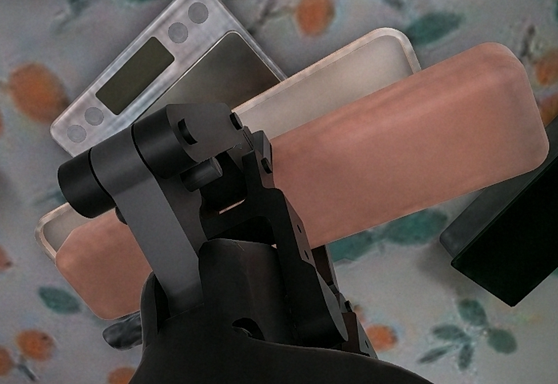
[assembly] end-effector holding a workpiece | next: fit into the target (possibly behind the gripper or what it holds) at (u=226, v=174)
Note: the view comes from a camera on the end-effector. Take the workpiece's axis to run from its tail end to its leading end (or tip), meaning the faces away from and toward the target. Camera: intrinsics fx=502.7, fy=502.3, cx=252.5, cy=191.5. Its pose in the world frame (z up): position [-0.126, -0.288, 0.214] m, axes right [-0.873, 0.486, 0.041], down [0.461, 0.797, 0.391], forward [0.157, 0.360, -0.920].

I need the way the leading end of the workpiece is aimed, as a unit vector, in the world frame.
[-0.22, 0.00, -0.98]
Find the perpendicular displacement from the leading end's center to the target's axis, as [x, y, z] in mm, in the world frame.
[19.2, -4.4, 0.0]
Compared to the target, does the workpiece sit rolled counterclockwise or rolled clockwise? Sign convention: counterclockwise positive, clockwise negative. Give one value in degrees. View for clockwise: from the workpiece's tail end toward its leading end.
0
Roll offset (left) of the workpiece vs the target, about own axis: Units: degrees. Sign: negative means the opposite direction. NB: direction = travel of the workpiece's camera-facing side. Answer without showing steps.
0
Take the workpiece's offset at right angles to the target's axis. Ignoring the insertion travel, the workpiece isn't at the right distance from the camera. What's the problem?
It's too close to the camera.
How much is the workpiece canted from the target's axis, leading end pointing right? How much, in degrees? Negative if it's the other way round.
11
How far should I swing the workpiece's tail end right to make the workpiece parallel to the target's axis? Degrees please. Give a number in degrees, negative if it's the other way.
11
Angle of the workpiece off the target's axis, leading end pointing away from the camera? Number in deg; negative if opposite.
-5
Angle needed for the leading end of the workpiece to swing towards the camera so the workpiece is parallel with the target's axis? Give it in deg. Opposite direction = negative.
-5
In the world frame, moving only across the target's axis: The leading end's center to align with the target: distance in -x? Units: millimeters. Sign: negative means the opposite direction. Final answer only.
-19.2
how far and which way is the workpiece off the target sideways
19.2 mm right
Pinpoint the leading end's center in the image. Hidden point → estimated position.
(270, 195)
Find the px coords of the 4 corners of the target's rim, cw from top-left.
(31, 230), (396, 26), (433, 113), (85, 295)
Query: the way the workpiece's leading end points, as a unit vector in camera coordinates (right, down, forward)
[0.15, -0.48, 0.86]
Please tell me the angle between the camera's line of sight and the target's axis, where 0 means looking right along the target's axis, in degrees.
21
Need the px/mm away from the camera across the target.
1.9
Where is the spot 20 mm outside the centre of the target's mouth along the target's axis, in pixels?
(225, 189)
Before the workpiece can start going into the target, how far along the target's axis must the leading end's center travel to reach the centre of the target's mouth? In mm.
39.7 mm
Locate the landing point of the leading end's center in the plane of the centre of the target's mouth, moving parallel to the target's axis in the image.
(264, 163)
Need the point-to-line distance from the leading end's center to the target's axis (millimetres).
19.7
